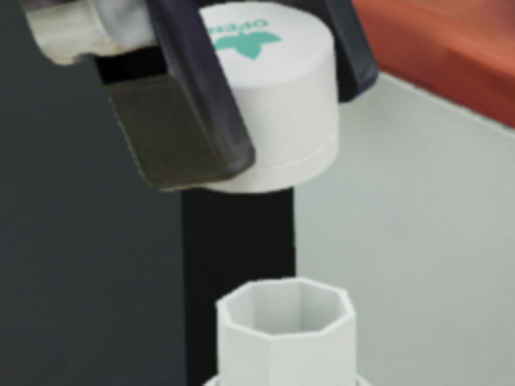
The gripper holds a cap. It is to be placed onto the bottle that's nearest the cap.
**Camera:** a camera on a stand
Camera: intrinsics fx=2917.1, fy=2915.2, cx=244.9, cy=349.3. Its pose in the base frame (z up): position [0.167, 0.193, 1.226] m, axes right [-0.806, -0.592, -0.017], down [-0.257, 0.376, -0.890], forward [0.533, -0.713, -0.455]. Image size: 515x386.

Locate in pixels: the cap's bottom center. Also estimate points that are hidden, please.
(251, 148)
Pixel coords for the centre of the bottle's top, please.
(285, 307)
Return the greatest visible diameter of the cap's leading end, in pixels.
176 px
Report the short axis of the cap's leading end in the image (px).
88 px
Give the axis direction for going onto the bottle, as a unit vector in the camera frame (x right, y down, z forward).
[0.02, 0.89, 0.46]
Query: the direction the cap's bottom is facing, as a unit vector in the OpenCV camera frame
[0.04, 0.83, 0.56]
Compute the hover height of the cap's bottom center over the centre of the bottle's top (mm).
31 mm
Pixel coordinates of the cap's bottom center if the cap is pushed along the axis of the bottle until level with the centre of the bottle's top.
(253, 314)
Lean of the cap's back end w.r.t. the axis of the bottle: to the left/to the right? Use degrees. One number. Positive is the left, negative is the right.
1
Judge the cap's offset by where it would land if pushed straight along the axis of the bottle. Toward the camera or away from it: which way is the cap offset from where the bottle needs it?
Toward
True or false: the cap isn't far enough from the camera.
True
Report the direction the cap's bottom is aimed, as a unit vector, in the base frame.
[0.05, -0.11, -0.99]
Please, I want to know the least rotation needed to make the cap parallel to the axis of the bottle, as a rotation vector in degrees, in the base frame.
[6, 3, 0]
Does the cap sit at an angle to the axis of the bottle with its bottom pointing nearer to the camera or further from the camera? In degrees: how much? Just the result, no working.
further, 7°
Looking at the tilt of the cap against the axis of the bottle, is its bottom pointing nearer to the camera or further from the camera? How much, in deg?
further, 7°
